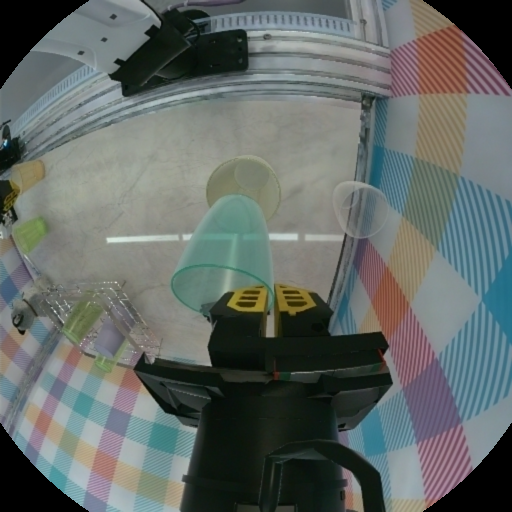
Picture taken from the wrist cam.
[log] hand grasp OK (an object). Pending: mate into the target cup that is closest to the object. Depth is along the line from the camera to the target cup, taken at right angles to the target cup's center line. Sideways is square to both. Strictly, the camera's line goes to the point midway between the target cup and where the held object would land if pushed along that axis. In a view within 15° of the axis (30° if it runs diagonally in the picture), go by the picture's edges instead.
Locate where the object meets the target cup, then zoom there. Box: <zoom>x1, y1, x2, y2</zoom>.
<zoom>140, 110, 350, 320</zoom>
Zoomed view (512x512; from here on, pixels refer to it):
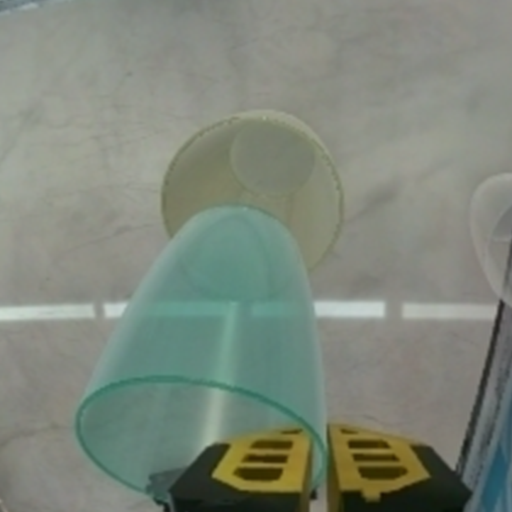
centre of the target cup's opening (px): x=250, y=208
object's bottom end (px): x=238, y=253
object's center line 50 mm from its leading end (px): x=220, y=340
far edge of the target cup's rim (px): x=222, y=282
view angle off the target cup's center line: 18 deg
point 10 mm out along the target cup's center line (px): x=247, y=215
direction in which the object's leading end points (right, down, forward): [0.06, -0.76, 0.65]

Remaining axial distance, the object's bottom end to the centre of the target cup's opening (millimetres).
Hard to tell at this size: probably 1 to 24 mm. A closer look would settle it.
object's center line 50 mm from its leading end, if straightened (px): x=217, y=309
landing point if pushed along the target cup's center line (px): x=240, y=246

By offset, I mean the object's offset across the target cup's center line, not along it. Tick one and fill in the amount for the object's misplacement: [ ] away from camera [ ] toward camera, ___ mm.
Away from camera, 17.9 mm

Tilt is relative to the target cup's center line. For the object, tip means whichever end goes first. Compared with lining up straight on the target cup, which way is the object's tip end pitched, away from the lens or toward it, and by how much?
Toward the lens, 15°

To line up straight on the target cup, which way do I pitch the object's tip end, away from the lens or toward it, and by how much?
Away from the lens, 15°

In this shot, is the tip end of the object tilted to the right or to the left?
It's tilted to the left.

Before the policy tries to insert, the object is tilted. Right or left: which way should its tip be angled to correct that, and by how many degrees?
Right, 5 degrees
